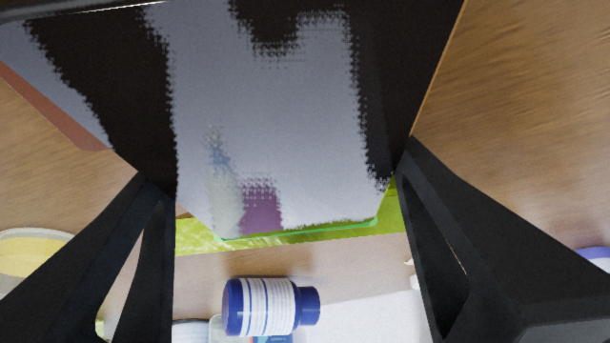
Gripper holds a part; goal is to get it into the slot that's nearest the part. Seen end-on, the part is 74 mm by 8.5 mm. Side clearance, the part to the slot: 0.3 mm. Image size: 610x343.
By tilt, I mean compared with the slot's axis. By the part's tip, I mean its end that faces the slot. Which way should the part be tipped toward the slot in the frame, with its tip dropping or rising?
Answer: rising
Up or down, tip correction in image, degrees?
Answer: Up 21.3°
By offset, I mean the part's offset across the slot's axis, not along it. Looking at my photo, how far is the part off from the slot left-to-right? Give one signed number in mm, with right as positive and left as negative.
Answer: +2 mm
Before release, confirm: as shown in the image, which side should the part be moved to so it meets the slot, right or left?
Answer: Left
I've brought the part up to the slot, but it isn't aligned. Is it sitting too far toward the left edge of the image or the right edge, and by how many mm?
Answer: The right edge, 2 mm
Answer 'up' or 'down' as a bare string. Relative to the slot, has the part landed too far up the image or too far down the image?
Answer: up
